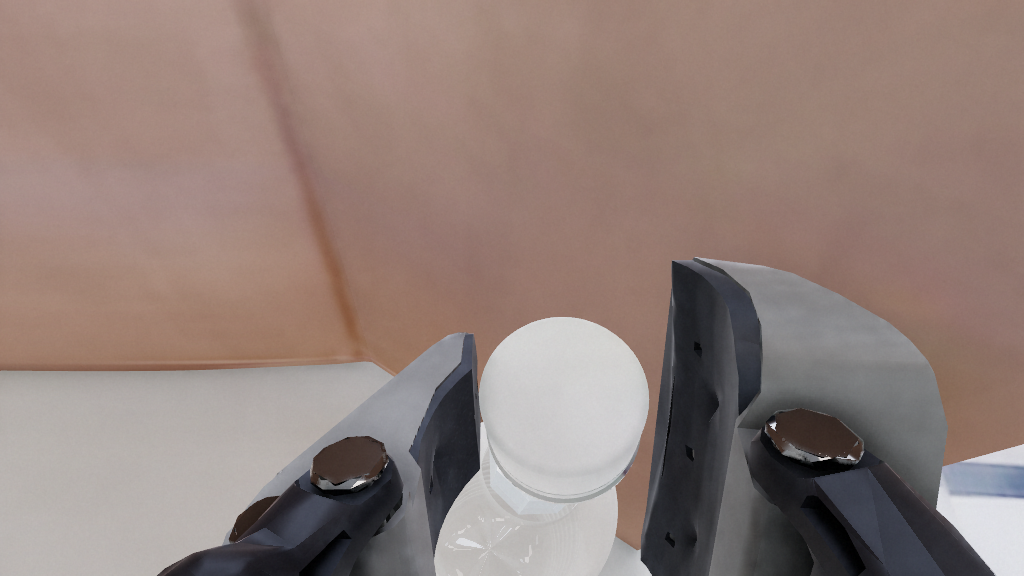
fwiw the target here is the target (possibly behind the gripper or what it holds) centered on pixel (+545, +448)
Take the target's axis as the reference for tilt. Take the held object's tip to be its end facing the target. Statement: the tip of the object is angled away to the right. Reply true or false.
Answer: true
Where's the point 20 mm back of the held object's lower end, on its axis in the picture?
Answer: (561, 388)
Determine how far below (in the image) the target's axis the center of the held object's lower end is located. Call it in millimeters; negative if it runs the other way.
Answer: 0
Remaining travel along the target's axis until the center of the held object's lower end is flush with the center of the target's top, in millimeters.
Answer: 19 mm
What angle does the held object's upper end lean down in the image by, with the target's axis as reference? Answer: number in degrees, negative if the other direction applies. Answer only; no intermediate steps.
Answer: 0
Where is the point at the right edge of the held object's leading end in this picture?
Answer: (639, 421)
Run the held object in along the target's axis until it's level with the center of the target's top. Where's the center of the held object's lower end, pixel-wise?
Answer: (546, 448)
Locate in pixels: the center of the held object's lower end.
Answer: (562, 423)
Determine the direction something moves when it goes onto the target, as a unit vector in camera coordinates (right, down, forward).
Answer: [-0.12, 0.53, 0.84]
